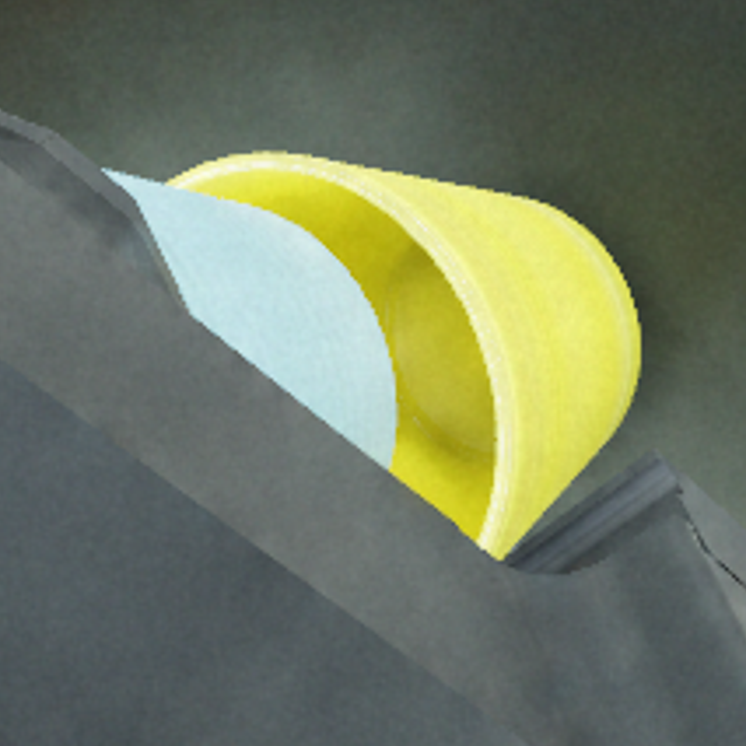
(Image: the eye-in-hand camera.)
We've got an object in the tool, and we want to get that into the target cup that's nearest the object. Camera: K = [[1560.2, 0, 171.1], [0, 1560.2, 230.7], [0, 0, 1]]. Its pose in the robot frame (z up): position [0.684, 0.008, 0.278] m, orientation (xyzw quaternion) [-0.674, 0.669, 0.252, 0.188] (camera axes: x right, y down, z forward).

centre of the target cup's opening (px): (270, 413)
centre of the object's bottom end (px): (222, 395)
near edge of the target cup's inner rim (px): (483, 348)
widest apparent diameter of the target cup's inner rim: 494 px
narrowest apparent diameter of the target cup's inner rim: 397 px
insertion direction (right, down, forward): [0.59, -0.08, 0.80]
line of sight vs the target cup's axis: 34.7°
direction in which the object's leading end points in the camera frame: [0.53, -0.05, 0.85]
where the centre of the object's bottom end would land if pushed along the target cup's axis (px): (279, 378)
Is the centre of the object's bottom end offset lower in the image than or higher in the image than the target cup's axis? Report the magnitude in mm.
4.6 mm higher
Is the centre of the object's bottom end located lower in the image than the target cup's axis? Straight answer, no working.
no
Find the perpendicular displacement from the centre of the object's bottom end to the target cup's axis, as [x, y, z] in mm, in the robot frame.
[-5.5, 1.8, 0.0]
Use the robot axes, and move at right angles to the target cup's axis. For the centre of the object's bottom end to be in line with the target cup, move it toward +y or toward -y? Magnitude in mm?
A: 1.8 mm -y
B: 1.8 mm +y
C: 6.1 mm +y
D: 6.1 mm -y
B
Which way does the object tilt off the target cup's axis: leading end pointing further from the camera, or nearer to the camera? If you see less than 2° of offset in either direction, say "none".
further
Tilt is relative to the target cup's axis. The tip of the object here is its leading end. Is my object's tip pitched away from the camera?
Yes.
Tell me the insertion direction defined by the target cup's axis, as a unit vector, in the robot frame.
[0.00, 0.00, -1.00]
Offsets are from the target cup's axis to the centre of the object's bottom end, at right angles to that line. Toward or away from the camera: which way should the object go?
Away from the camera
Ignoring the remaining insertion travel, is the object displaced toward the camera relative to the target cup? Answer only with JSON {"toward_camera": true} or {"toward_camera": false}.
{"toward_camera": true}
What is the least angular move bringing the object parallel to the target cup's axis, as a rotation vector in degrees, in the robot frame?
[-4, -2, 0]
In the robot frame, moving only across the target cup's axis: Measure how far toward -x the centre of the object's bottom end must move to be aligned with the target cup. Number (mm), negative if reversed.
5.5
